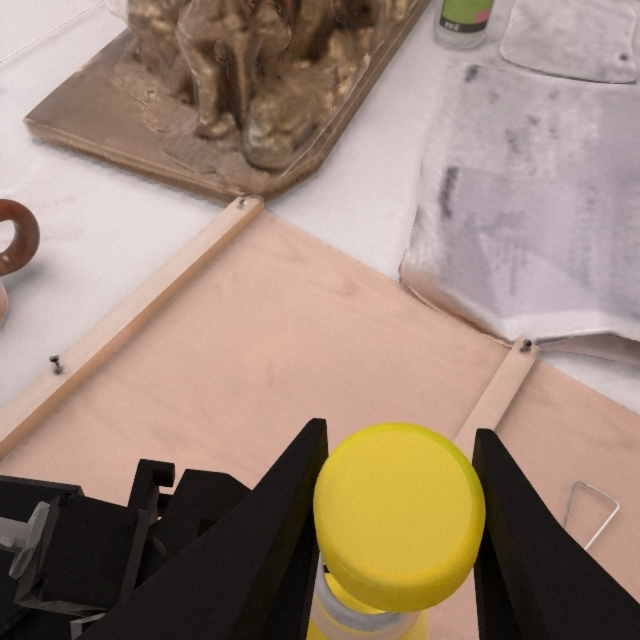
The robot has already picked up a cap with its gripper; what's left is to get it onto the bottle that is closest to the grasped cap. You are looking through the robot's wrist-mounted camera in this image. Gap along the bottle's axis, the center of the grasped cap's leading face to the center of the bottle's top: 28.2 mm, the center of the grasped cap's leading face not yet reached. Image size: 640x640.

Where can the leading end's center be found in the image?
(396, 526)
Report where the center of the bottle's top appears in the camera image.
(368, 562)
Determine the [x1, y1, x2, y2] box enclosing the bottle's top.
[315, 509, 422, 621]
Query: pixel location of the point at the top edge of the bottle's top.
(366, 508)
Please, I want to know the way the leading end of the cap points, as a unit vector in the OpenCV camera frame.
[0.09, 0.56, 0.83]
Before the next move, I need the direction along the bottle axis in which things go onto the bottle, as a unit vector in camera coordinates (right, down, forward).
[-0.03, 0.56, 0.83]
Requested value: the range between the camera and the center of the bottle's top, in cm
15.4 cm
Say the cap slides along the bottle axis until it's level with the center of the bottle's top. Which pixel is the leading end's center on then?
(380, 560)
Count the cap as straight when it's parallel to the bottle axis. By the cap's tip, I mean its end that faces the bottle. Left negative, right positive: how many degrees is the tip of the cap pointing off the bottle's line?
7°
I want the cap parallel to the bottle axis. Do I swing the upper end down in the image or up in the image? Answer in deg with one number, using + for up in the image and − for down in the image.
0
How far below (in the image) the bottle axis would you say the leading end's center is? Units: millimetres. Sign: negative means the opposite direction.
-0.5
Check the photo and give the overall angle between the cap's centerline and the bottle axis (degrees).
7°
